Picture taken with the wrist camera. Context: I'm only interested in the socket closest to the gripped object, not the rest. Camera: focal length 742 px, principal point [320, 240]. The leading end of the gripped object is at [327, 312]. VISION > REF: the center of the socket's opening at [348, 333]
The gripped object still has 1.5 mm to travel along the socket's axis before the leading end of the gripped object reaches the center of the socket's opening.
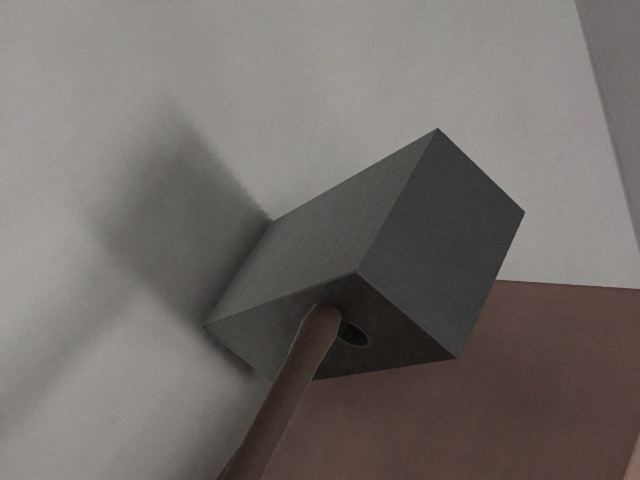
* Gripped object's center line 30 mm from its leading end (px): [269, 424]
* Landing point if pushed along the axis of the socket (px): [330, 307]

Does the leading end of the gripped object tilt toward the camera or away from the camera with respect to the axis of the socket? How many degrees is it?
Away, 9.5°
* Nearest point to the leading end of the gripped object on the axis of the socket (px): [345, 338]

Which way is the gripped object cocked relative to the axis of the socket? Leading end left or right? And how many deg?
Left, 2.5°

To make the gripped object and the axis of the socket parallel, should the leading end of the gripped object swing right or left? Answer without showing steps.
Right

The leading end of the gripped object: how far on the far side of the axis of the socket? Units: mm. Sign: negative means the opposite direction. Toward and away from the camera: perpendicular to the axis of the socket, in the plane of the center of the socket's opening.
-7
